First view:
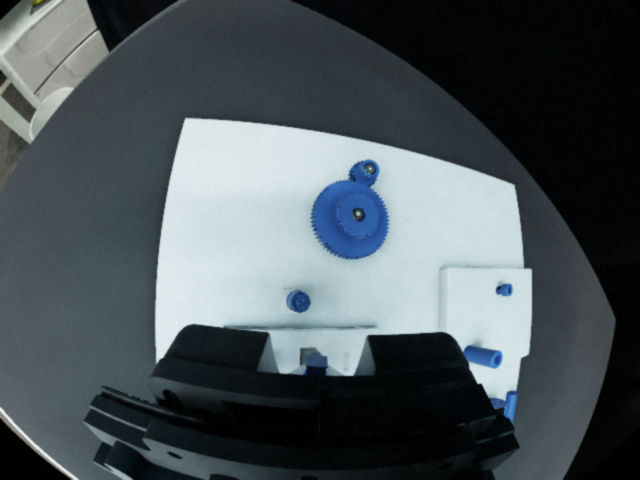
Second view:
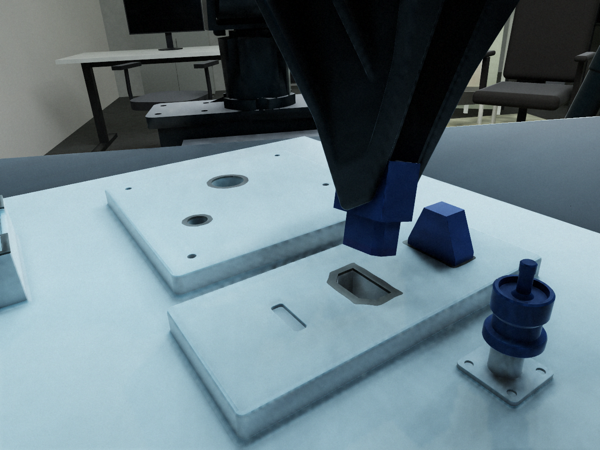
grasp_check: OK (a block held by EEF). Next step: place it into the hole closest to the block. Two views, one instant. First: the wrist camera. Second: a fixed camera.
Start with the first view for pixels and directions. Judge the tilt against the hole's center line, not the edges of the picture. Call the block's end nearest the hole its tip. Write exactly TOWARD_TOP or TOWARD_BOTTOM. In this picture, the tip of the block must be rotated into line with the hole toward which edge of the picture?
TOWARD_BOTTOM

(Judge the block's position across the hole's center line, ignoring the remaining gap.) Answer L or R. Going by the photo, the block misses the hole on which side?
R

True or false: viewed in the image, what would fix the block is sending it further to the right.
False

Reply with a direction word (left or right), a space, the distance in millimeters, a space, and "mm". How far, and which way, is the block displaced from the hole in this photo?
right 0.7 mm

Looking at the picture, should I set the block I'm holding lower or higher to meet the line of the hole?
lower

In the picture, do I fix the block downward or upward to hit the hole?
Fix it downward in the picture.

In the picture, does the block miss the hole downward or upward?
It misses upward in the picture.

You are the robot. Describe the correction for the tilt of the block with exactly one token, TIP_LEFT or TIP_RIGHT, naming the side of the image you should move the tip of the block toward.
TIP_LEFT

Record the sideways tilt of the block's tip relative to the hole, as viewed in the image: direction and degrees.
Right, 15.2°

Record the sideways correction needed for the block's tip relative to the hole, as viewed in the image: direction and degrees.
Left, 15.2°
